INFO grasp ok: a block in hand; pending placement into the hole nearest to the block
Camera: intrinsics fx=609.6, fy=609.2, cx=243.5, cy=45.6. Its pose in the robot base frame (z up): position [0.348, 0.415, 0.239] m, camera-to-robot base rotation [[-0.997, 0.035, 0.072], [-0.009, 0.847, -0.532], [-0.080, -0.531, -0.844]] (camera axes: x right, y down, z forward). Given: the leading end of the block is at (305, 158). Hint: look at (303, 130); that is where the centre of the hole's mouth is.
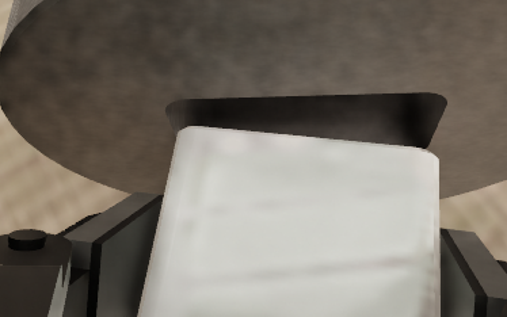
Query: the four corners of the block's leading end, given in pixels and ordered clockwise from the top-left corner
(174, 120), (442, 146), (422, 192), (197, 168)

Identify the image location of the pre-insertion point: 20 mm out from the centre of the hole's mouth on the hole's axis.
(308, 221)

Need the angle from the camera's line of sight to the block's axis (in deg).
69.4 degrees

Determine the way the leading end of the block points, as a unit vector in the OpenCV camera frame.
[0.15, -0.85, 0.50]

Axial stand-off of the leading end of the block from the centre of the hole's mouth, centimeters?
0.68 cm

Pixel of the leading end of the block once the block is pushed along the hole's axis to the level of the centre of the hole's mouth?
(303, 129)

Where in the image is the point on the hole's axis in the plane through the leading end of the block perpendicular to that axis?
(305, 159)

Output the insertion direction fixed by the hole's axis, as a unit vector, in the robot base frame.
[0.00, -1.00, 0.00]

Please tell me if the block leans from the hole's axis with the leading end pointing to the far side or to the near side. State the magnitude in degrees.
near side, 0.8 degrees

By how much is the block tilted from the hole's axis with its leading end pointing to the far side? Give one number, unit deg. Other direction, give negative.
-0.8

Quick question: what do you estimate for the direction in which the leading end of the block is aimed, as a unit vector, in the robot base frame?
[-0.14, -0.99, 0.02]

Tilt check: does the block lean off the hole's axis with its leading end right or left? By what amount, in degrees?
right, 8.2 degrees

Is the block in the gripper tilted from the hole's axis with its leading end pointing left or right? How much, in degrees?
right, 8.2 degrees

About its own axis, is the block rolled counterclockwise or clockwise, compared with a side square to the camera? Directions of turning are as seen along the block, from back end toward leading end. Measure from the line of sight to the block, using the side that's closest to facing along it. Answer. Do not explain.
counterclockwise

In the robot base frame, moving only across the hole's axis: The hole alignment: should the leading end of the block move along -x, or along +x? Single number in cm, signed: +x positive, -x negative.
0.00

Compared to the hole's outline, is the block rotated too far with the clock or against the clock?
against

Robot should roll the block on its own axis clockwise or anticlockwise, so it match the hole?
clockwise

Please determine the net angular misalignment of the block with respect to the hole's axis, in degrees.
8.2 degrees
